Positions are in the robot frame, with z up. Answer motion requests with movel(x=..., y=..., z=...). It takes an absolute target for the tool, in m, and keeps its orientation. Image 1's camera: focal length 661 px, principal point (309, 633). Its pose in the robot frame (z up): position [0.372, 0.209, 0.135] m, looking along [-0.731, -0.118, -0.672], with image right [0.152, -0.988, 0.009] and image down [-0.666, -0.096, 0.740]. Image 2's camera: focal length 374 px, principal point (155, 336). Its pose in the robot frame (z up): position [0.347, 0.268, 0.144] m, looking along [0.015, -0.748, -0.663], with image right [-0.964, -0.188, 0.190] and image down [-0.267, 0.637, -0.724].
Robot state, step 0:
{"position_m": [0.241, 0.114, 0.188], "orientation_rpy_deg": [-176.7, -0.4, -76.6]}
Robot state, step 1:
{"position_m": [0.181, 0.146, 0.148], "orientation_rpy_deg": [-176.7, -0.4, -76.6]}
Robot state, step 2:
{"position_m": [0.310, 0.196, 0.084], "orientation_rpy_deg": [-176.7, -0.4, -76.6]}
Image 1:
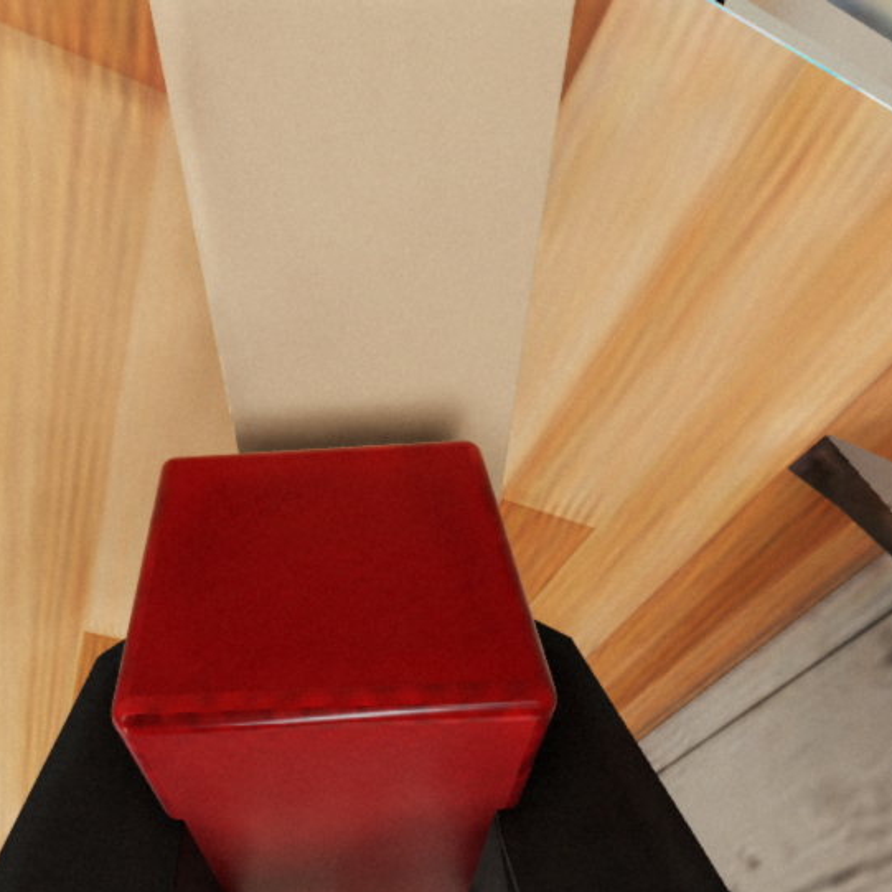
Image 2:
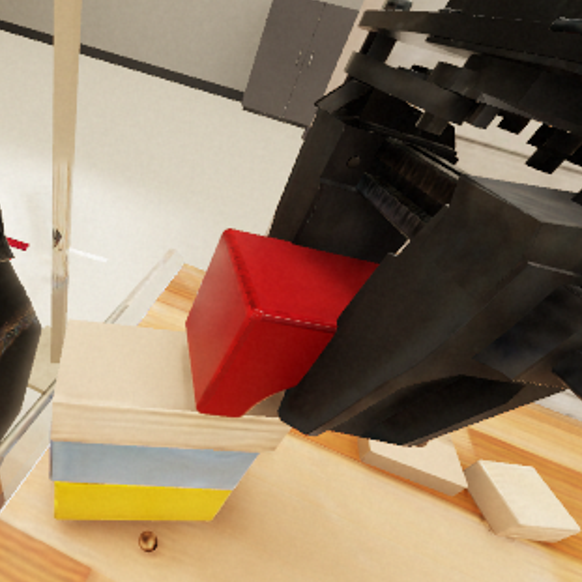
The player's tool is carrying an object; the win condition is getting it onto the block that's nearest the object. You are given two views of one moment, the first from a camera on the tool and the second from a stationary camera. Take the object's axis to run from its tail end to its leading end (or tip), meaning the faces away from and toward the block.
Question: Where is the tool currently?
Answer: [0.310, 0.196, 0.084]
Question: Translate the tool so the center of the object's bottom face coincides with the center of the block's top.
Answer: movel(x=0.342, y=0.198, z=0.079)
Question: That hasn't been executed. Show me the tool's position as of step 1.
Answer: [0.181, 0.146, 0.148]
